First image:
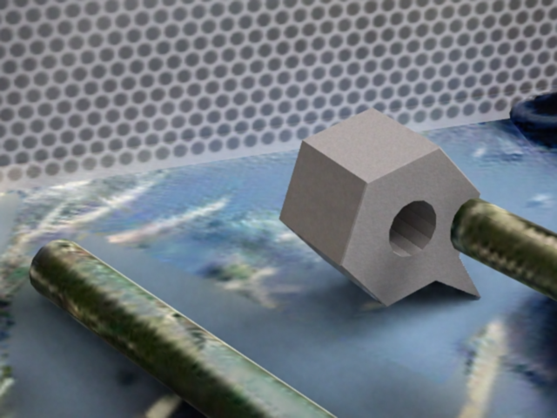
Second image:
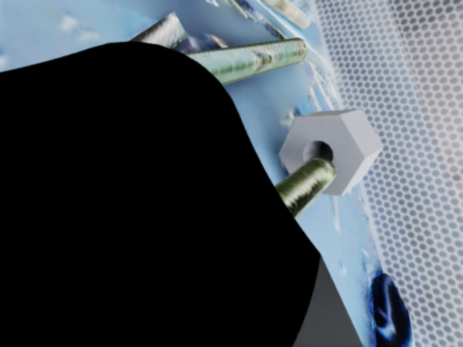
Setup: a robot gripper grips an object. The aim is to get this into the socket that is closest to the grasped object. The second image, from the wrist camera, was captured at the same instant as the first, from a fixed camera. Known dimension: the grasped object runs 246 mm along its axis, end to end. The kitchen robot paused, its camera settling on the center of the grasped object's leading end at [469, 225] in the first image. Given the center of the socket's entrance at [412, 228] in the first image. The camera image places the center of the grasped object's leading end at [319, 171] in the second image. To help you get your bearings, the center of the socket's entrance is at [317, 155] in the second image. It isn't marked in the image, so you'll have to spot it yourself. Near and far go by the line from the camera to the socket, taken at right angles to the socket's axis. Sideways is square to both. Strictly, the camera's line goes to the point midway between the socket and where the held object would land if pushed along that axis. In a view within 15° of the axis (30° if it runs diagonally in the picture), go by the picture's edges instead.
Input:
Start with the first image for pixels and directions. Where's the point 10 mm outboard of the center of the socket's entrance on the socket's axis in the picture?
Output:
[426, 237]
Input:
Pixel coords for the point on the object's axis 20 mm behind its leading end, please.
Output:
[502, 240]
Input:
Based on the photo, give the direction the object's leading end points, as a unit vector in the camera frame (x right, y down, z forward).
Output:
[-0.60, -0.33, 0.72]
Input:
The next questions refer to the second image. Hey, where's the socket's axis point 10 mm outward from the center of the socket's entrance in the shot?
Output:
[312, 158]
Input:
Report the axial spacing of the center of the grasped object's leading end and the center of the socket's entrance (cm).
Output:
2.69
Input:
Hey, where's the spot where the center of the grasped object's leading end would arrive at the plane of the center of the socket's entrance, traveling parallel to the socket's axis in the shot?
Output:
[333, 163]
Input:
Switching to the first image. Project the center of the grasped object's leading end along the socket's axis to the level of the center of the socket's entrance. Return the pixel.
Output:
[432, 201]
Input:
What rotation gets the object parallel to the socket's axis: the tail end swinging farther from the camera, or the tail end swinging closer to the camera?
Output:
closer
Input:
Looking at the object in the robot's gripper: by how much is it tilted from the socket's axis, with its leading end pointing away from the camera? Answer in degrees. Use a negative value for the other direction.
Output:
-3
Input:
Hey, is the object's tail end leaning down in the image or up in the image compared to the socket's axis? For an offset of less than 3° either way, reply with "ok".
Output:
up
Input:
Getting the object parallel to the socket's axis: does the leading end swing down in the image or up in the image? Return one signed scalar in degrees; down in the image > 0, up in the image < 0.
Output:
-5
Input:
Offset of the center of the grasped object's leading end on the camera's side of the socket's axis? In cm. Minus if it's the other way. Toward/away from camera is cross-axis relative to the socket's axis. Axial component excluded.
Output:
-0.07
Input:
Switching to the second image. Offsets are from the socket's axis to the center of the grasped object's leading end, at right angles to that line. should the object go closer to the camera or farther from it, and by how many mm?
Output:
farther from the camera, 9.4 mm
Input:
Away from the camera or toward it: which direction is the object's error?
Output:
Toward the camera.
